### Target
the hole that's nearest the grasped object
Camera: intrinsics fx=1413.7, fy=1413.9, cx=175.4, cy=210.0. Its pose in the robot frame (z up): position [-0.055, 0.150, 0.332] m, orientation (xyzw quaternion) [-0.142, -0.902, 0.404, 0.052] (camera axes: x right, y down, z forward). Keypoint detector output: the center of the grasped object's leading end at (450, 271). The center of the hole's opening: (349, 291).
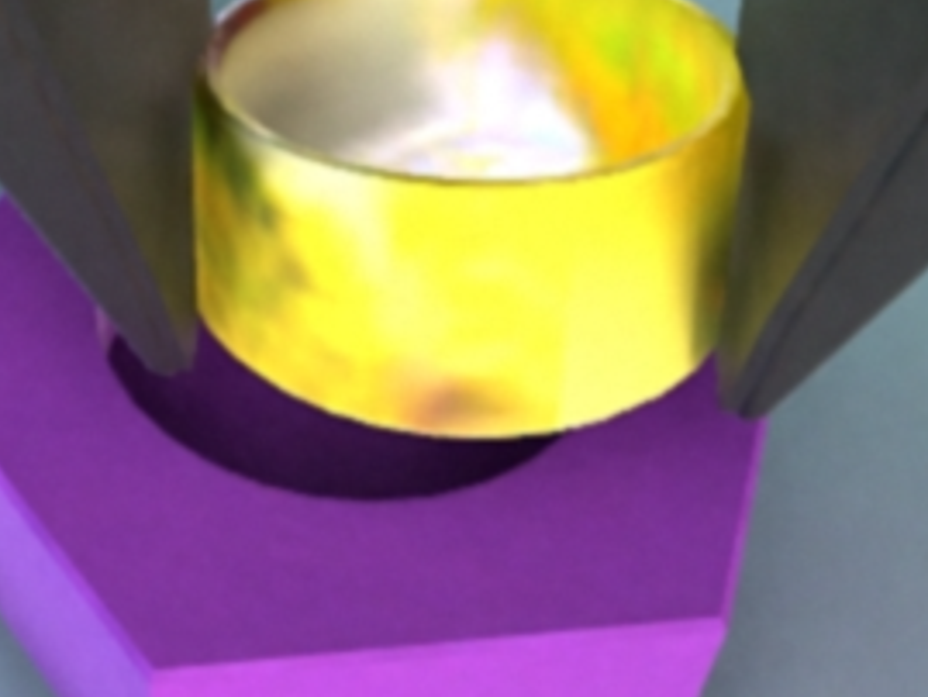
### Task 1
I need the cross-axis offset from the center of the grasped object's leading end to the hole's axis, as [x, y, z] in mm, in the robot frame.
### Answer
[5.3, -5.7, 0.0]
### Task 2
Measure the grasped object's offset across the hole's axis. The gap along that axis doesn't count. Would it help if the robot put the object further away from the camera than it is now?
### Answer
Yes
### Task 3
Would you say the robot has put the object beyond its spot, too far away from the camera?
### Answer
No
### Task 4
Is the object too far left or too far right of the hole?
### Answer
right
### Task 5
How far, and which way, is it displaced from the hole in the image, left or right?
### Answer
7 mm right
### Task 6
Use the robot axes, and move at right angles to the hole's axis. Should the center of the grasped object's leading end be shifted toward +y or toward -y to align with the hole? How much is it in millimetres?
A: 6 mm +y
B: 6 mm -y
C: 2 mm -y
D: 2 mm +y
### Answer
B
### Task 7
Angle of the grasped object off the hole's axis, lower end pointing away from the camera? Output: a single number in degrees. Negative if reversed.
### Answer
-10
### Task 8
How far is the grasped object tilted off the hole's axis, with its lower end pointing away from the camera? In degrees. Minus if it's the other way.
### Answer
-10
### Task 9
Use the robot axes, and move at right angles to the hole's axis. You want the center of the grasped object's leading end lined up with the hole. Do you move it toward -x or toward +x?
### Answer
+x
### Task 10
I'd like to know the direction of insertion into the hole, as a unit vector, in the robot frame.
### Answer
[0.00, 0.00, -1.00]
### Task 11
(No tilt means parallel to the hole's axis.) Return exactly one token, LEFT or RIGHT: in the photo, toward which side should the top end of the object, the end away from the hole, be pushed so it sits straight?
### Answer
RIGHT
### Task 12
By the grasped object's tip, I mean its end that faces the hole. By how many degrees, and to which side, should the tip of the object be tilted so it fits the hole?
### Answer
4° to the left
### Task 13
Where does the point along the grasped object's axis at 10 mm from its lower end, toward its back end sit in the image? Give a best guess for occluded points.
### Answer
(457, 153)
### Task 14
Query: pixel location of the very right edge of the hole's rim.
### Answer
(612, 324)
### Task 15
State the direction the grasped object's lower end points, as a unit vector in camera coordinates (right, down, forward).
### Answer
[0.05, 0.85, 0.53]
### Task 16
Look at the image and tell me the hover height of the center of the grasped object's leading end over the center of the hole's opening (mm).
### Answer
6
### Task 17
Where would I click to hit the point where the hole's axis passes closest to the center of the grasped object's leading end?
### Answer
(354, 237)
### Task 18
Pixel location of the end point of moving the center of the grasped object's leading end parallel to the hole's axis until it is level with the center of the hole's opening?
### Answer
(442, 326)
